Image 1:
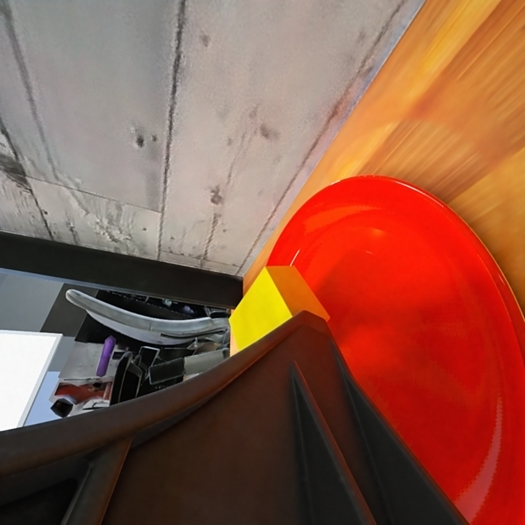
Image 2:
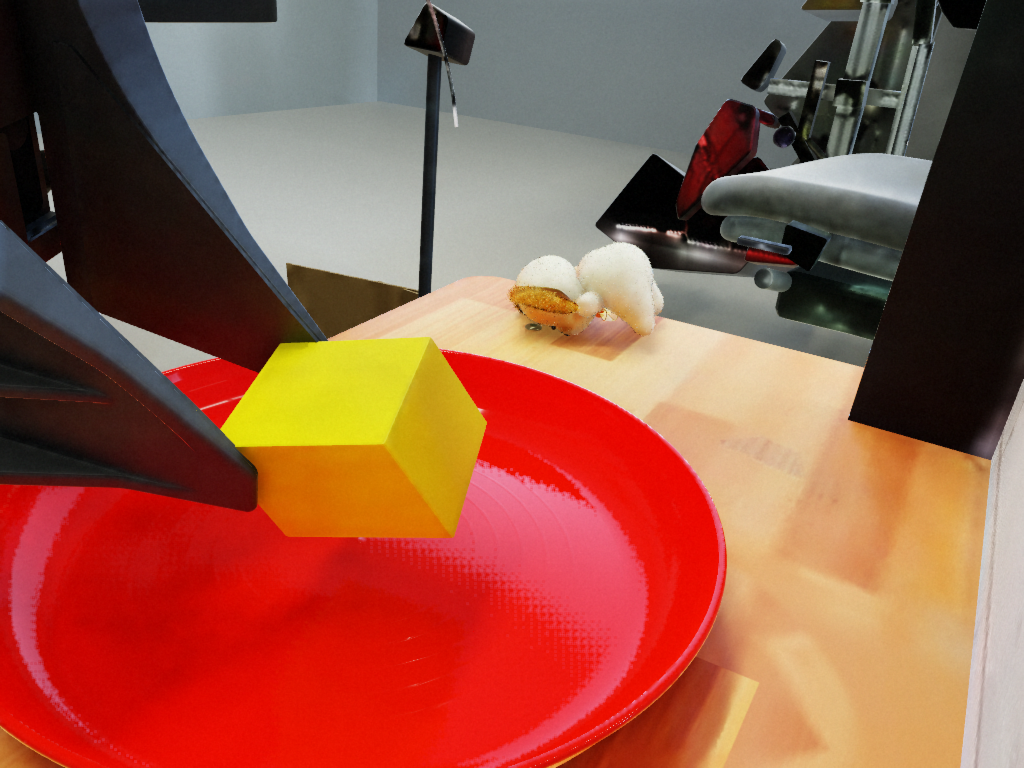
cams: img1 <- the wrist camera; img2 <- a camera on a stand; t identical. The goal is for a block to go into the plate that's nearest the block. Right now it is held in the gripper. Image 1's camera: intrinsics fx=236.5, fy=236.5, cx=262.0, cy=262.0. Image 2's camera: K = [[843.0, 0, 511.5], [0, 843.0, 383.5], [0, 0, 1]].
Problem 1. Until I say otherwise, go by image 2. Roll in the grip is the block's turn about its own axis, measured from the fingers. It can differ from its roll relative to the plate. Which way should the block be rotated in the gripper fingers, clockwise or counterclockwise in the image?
Clockwise
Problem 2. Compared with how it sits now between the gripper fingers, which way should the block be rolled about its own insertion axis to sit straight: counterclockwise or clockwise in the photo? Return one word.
clockwise
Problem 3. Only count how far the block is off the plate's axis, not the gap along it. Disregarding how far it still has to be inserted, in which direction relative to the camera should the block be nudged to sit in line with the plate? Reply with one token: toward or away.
away
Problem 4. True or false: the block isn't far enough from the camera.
True
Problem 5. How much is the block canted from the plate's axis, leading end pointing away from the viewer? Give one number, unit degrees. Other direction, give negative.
7.1
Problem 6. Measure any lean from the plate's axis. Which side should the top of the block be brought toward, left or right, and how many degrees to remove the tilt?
Right, 13.7°
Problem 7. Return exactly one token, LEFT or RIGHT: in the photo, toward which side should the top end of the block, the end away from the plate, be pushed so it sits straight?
RIGHT
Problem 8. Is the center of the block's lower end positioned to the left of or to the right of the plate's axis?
Right
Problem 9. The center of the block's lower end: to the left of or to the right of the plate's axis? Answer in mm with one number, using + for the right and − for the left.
8
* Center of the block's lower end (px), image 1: [289, 314]
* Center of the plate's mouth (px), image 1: [305, 342]
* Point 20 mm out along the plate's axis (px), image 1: [272, 339]
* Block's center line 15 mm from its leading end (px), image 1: [268, 312]
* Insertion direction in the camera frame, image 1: [0.92, 0.18, 0.34]
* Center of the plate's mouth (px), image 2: [359, 487]
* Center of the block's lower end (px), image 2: [391, 476]
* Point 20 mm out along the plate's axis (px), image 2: [359, 417]
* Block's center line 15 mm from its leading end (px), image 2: [376, 426]
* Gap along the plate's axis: 11 mm
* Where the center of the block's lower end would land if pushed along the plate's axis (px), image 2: [391, 514]
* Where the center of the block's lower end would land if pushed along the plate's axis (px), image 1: [305, 316]
